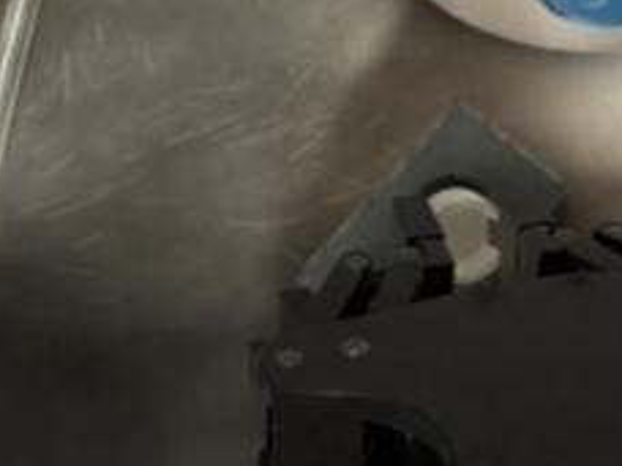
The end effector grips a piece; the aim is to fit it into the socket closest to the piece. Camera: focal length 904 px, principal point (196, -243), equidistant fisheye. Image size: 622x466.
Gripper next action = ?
Swing the piece's rear end 10° to the left and 3° toward the bottom of the picture, pivoting on its leading end. Then guide it straight in.
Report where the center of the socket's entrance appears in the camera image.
(449, 213)
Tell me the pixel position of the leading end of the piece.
(452, 228)
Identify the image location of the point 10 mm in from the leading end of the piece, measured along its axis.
(462, 237)
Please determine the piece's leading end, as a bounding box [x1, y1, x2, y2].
[410, 188, 492, 267]
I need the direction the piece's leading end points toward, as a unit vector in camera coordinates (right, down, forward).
[0.05, 0.30, 0.95]
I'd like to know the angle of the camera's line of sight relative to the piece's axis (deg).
18°
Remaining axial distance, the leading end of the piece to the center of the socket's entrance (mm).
Hard to tell from nearly end-on: roughly 0 to 19 mm. A look from the side would settle it.
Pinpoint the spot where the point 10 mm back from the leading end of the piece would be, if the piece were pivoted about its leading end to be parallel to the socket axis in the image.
(453, 239)
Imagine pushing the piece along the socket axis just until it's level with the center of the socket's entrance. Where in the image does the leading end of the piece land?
(449, 212)
